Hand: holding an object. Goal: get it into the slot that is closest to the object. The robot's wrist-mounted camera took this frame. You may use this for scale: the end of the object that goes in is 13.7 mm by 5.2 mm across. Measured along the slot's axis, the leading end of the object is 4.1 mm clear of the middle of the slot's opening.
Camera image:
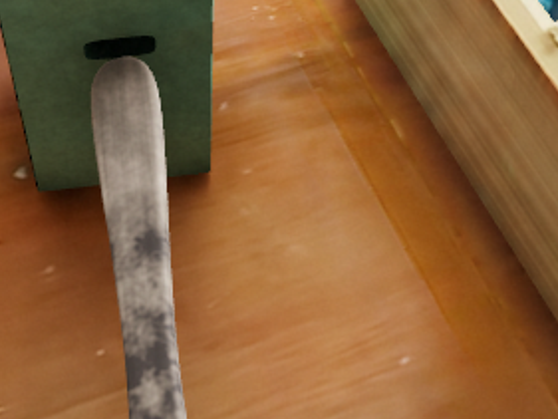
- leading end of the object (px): [121, 63]
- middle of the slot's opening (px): [120, 47]
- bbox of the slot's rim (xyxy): [84, 35, 155, 59]
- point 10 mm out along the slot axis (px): [124, 86]
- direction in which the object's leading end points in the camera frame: [-0.10, -0.73, 0.68]
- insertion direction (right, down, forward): [-0.12, -0.81, 0.58]
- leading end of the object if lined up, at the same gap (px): [121, 63]
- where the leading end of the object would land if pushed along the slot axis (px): [119, 47]
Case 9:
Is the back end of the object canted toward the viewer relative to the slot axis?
yes
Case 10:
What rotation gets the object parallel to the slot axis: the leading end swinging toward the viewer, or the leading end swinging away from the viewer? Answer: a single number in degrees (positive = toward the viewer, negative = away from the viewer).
7.4
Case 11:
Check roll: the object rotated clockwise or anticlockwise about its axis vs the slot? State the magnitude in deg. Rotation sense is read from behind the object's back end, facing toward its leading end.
anticlockwise, 10.2°
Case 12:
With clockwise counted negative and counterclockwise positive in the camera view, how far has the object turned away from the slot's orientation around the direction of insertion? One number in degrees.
+10.2°
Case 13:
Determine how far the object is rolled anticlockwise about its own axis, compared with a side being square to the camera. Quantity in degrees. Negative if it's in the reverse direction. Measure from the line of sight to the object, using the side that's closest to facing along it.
9.9
